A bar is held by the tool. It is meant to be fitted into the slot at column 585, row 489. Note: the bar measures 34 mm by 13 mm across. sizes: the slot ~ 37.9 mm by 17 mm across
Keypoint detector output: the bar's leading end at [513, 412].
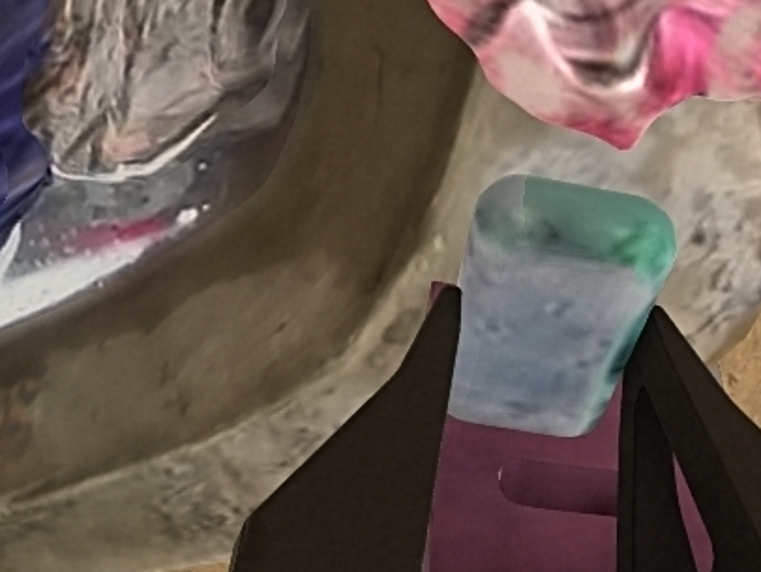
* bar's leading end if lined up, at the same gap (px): [602, 437]
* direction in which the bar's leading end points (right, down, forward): [-0.21, 0.69, 0.69]
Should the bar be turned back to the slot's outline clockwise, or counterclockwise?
counterclockwise
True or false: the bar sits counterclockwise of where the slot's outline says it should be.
False.
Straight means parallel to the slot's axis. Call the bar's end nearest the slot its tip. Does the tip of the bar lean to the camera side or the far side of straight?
It leans to the far side, by 23°.
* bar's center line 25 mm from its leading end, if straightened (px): [541, 306]
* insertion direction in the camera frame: [-0.23, 0.91, 0.34]
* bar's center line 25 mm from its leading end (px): [538, 340]
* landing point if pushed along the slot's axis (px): [500, 465]
